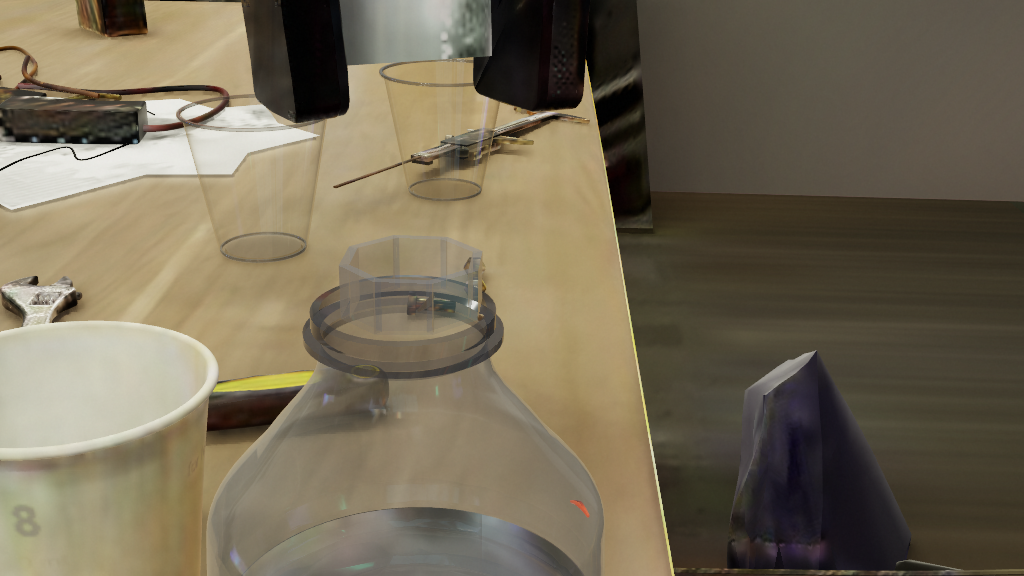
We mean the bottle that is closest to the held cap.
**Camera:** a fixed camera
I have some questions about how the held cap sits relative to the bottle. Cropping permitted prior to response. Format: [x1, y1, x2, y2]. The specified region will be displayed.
[150, 0, 590, 440]
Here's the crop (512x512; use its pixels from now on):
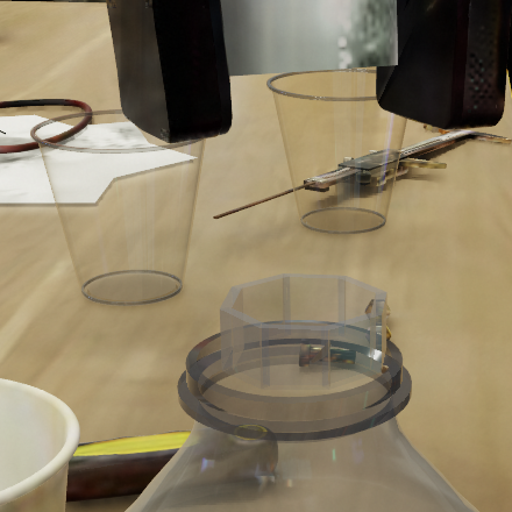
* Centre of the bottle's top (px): x=304, y=300
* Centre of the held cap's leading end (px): x=290, y=72
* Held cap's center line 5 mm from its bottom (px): x=286, y=29
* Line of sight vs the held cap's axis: 90°
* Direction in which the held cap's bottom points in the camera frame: [0.06, 0.98, 0.20]
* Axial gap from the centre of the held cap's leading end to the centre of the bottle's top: 28 mm
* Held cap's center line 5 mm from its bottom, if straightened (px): x=289, y=30

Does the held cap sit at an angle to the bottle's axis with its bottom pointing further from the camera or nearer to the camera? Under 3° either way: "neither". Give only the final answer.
Nearer

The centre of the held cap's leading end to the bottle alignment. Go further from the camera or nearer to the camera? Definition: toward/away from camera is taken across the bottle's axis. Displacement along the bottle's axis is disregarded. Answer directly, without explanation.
Nearer

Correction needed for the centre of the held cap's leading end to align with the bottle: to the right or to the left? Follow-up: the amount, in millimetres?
Right, 1 mm

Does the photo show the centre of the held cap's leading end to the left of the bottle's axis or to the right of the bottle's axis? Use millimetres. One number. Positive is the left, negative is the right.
1

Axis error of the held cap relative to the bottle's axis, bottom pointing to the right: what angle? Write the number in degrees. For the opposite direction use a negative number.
4

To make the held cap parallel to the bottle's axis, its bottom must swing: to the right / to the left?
Left
